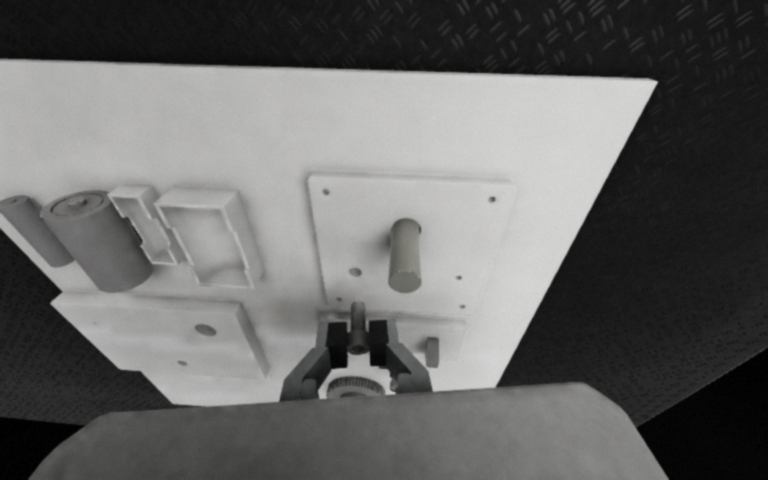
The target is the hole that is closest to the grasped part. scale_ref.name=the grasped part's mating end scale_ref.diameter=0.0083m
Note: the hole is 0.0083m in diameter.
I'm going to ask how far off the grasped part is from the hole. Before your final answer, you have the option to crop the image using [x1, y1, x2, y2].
[310, 230, 440, 360]
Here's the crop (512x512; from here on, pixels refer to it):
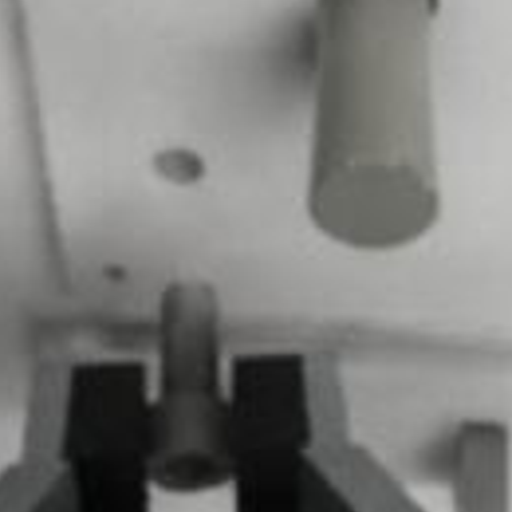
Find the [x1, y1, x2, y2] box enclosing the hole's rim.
[154, 149, 202, 184]
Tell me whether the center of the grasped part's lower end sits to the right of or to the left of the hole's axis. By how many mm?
5 mm right
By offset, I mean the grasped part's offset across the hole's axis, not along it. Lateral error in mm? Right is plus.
5 mm
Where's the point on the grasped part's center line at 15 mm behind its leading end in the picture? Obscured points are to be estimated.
(190,382)
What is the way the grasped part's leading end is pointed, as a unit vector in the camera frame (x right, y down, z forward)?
[-0.07, -0.66, 0.75]
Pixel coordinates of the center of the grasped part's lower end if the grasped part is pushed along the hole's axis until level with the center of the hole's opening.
(211,161)
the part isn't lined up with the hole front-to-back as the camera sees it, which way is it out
forward, toward the camera
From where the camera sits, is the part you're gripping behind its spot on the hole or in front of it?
In front
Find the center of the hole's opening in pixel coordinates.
(178,167)
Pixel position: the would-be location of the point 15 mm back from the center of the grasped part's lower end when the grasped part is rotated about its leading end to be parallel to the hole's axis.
(175,380)
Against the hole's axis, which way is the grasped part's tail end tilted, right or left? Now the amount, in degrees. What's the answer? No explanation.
8° right
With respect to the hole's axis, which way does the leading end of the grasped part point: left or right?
left
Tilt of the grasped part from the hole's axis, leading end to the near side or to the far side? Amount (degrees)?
1° to the near side
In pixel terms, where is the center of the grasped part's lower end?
(189,296)
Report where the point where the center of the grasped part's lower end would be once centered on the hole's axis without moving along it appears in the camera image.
(152,301)
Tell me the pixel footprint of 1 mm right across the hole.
5.8
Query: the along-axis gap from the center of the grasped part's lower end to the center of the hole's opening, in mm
29
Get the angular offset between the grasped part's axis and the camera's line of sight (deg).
53
